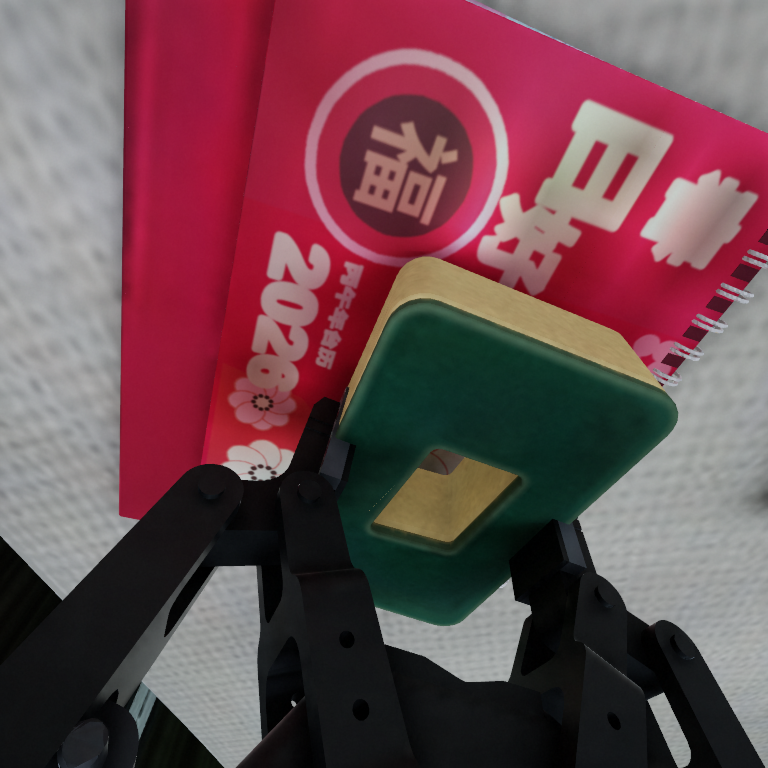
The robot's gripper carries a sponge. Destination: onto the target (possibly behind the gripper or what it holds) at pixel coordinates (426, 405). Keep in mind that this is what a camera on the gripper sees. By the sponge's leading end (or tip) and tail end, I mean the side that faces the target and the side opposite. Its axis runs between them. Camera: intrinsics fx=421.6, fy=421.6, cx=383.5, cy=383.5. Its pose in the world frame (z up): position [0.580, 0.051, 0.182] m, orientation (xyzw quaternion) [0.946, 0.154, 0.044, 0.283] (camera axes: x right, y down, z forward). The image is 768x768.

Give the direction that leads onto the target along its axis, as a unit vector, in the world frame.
[0.00, 0.00, -1.00]
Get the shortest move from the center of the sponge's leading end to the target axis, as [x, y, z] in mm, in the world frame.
[-3.8, 3.0, 0.0]
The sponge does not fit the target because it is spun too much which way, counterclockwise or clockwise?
clockwise
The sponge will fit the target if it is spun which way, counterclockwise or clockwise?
counterclockwise
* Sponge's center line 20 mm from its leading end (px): (435, 478)
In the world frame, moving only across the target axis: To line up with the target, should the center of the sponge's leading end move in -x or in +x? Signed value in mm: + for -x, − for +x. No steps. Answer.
+3.8
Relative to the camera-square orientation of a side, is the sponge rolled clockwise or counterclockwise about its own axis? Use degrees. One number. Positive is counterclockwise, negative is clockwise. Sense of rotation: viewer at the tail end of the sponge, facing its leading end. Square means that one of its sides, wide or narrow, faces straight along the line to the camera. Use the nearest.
-26
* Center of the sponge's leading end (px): (435, 434)
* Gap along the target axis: 11.3 mm
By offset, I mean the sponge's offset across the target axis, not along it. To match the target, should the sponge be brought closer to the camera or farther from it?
Closer
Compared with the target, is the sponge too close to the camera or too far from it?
Too far
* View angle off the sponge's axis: 41°
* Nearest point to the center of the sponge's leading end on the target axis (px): (428, 425)
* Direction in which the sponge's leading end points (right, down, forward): [0.10, -0.56, 0.82]
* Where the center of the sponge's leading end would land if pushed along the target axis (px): (432, 414)
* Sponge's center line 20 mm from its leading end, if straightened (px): (442, 477)
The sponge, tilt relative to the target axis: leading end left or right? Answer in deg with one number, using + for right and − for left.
+6
